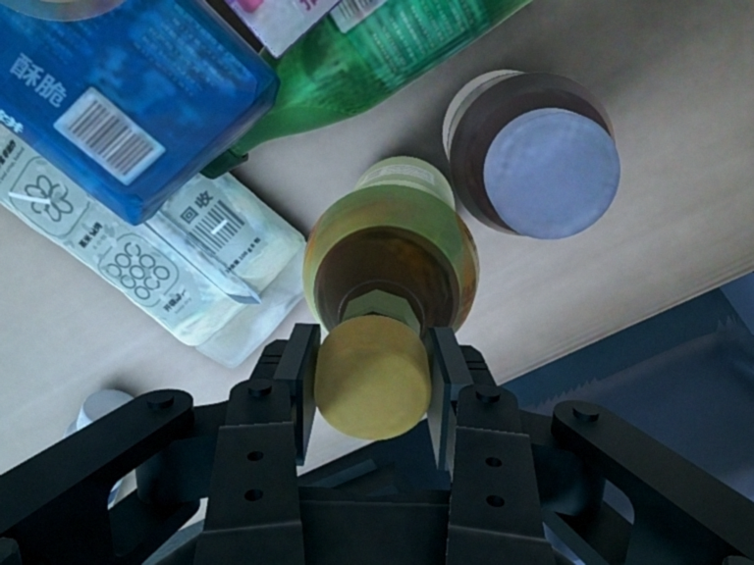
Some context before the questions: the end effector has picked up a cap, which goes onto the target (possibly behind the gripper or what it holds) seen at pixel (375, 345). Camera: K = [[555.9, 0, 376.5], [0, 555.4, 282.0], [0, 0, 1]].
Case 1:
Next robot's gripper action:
Swing the cap's back end 7 deg left and 3 deg closer to the camera, pivoting on its leading end. Then push it straight on.

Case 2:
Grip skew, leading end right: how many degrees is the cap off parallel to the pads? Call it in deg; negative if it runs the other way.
-1

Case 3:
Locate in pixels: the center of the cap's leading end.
[372, 361]

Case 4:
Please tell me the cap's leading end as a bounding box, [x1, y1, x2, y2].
[317, 313, 427, 405]

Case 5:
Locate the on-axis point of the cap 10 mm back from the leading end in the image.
[372, 382]

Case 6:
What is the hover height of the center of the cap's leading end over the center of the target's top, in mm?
10.0

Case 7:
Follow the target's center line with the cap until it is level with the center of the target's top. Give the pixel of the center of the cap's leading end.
[375, 344]

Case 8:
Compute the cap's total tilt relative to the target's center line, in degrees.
7
